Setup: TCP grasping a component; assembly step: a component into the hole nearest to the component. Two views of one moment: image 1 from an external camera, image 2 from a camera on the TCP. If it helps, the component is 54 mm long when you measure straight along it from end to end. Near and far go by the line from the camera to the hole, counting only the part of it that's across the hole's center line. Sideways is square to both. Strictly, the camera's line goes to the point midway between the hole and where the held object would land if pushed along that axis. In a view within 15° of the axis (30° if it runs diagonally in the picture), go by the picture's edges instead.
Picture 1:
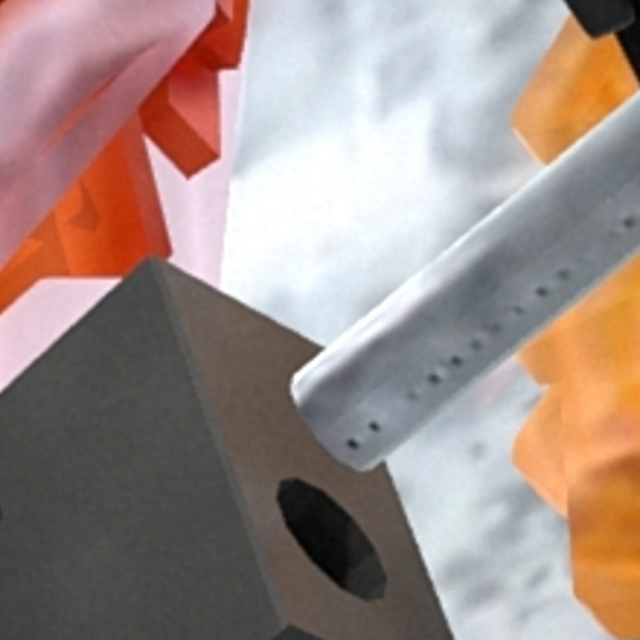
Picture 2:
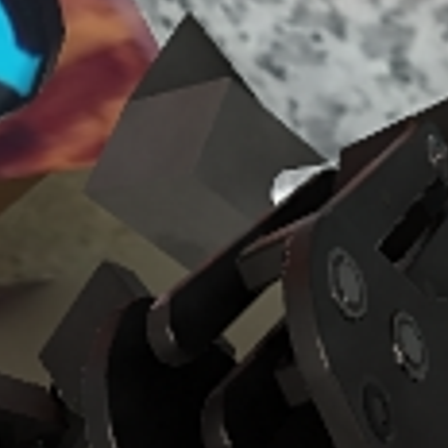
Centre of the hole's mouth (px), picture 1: (331,539)
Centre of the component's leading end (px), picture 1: (332,422)
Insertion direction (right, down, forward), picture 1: [-0.68, 0.58, 0.46]
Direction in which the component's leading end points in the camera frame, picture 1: [-0.70, 0.55, 0.45]
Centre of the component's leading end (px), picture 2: (287,194)
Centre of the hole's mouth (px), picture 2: (291,194)
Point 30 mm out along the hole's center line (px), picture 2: (413,177)
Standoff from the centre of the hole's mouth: 5 mm
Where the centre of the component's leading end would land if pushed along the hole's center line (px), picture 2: (268,197)
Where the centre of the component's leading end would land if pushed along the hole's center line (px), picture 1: (279,469)

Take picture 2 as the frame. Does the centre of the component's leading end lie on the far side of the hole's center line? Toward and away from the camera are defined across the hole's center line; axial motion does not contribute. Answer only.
No

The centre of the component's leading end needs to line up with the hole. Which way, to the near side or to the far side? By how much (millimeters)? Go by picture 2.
Far side, 6 mm

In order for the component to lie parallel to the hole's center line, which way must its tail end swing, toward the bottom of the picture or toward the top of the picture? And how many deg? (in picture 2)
0°
